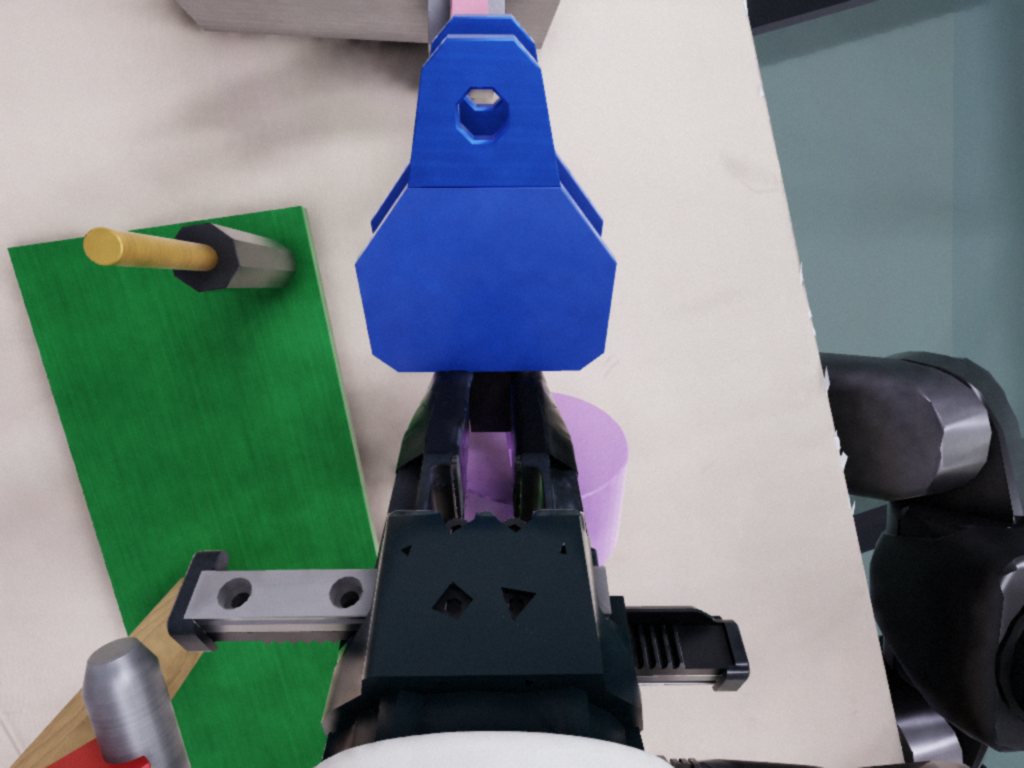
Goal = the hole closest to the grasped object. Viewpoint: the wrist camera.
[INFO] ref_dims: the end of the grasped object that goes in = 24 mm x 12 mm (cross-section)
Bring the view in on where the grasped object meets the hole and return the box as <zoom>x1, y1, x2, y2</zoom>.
<zoom>330, 20, 830, 520</zoom>
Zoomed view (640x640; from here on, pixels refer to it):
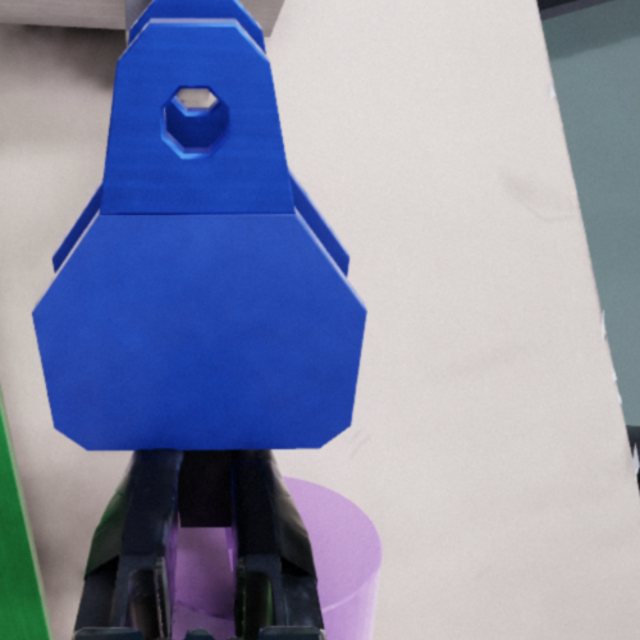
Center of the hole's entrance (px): (257, 535)
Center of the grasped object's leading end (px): (206, 492)
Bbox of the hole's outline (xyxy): [221, 504, 297, 572]
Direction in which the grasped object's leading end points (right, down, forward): [-0.01, 0.75, 0.66]
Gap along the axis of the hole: 13 mm
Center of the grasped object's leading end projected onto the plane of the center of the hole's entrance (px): (207, 535)

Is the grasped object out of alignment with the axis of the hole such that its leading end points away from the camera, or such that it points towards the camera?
Away

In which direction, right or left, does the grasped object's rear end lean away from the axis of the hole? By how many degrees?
Right, 0.3 deg

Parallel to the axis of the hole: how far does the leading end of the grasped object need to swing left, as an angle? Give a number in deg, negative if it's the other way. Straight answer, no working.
-0.3

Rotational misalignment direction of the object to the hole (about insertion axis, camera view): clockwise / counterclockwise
clockwise

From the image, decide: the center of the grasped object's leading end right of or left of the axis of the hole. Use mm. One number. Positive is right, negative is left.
-12

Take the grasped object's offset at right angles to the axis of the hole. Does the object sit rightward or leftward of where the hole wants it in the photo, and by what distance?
Leftward, 12 mm

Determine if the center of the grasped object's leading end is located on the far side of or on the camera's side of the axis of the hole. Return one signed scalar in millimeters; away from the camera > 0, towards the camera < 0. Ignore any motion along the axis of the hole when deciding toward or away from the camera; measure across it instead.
0
